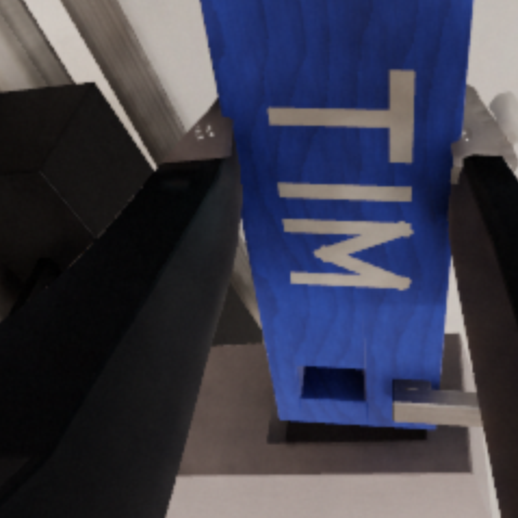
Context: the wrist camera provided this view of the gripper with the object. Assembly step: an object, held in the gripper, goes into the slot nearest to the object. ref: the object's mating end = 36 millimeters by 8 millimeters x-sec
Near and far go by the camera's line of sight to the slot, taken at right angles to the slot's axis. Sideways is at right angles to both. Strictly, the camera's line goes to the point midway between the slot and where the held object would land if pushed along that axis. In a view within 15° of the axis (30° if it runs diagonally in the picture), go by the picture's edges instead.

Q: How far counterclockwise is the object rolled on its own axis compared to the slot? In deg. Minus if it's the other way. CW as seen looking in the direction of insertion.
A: 0.3
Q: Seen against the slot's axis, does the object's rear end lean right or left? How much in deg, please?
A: 11.6° right
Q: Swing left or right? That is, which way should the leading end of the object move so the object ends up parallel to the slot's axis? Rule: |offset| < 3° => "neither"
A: Right
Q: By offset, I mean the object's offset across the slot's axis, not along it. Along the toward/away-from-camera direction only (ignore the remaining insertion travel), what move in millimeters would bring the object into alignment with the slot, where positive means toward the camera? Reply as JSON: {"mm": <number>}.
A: {"mm": -4.7}
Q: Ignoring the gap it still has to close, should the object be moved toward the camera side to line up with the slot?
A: No
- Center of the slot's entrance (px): [346, 413]
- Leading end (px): [357, 405]
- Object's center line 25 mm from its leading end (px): [354, 348]
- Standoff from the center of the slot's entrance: 9.3 mm
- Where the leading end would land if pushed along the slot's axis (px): [366, 421]
